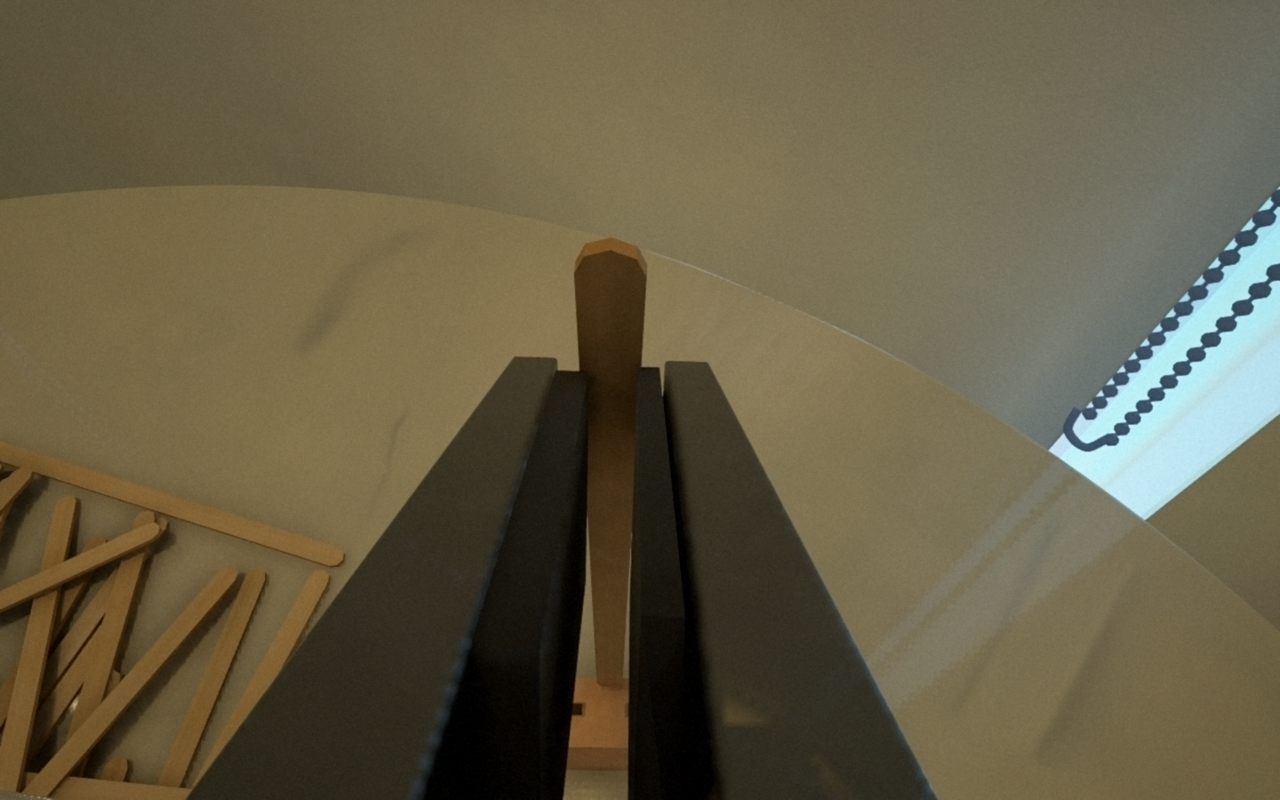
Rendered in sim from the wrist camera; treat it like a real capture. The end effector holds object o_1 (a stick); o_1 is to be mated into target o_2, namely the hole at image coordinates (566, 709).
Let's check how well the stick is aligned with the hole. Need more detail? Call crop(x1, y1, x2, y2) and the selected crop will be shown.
crop(500, 570, 680, 750)
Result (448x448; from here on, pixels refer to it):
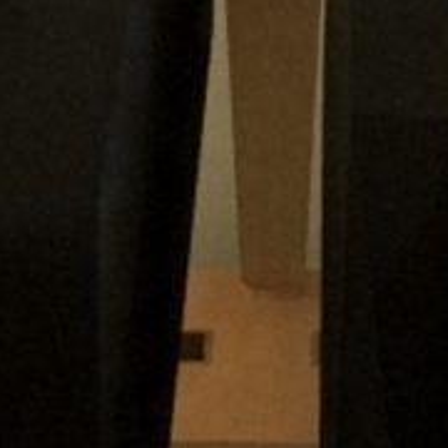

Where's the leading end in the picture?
(273, 284)

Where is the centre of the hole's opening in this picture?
(166, 346)

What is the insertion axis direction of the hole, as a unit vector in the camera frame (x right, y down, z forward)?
[-0.02, 0.56, 0.83]

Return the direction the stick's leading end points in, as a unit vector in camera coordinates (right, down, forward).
[-0.03, 0.54, 0.84]

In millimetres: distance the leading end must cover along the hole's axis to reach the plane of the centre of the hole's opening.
Can't tell exactly from nearly end-on: roughly 0 to 6 mm. A look from the side would settle it.

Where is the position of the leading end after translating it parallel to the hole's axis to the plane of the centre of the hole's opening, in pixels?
(273, 291)

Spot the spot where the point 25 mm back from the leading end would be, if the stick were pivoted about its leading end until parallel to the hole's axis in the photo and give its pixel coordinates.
(270, 202)

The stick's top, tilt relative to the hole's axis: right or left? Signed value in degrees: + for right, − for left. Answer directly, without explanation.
1

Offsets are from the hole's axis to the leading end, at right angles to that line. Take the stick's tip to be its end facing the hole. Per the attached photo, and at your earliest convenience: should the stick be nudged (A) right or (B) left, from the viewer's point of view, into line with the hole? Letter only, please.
B

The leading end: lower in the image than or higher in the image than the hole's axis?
higher

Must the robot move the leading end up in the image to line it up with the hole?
no

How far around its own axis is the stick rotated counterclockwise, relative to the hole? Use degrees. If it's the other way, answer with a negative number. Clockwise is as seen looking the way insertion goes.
-2

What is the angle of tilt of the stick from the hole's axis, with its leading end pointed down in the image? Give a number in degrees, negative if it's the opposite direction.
-1

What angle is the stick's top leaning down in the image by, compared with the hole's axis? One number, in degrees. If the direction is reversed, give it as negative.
1
